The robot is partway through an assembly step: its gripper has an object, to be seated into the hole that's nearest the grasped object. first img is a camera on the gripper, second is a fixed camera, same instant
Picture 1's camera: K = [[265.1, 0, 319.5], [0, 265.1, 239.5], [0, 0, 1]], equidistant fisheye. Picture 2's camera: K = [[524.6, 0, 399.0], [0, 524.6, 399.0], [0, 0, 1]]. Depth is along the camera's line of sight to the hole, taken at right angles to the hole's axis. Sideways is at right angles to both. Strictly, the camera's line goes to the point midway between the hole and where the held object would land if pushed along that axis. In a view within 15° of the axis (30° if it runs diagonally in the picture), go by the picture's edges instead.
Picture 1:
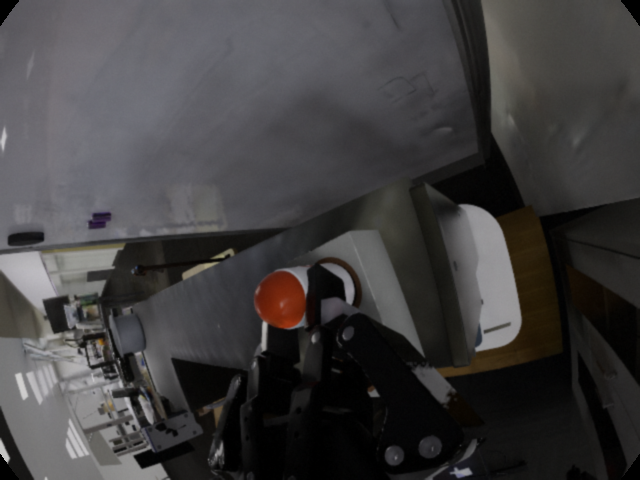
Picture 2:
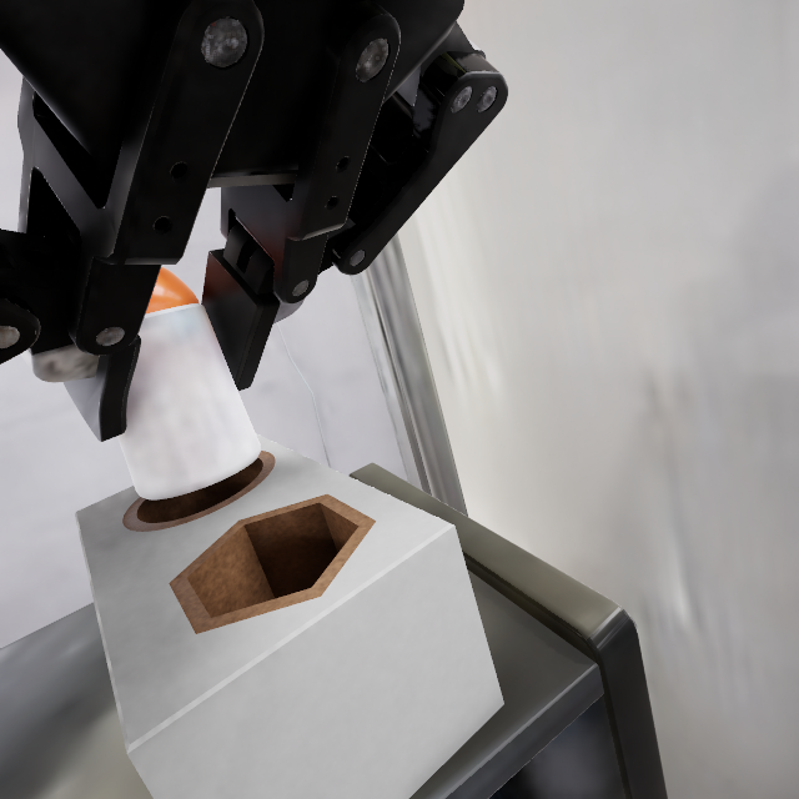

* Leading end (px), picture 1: [331, 290]
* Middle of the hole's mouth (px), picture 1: [332, 289]
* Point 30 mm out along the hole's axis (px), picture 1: [303, 300]
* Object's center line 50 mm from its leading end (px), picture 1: [277, 300]
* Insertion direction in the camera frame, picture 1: [0.59, -0.05, 0.81]
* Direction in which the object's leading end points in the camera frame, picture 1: [0.57, 0.05, 0.82]
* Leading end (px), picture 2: [203, 474]
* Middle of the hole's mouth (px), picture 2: [201, 486]
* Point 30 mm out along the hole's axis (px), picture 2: [159, 390]
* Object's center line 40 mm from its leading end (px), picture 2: [152, 340]
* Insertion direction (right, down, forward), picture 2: [0.27, 0.91, 0.30]
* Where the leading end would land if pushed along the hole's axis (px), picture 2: [207, 483]
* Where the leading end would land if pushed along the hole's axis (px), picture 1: [334, 289]
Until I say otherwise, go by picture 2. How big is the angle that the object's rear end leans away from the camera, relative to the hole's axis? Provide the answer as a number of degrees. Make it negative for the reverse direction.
5
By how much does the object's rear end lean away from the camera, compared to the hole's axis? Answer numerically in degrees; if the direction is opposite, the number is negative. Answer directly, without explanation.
5
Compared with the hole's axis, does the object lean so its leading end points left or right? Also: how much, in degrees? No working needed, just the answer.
Left, 2 degrees
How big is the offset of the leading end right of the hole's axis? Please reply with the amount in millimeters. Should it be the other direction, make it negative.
1.7
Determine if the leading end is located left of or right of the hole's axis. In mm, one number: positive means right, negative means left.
1.7
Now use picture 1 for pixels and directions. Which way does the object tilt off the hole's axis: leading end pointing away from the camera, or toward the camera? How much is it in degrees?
Away, 3 degrees
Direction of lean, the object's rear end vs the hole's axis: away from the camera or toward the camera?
Toward
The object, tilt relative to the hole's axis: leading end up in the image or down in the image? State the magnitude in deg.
Down, 5 degrees
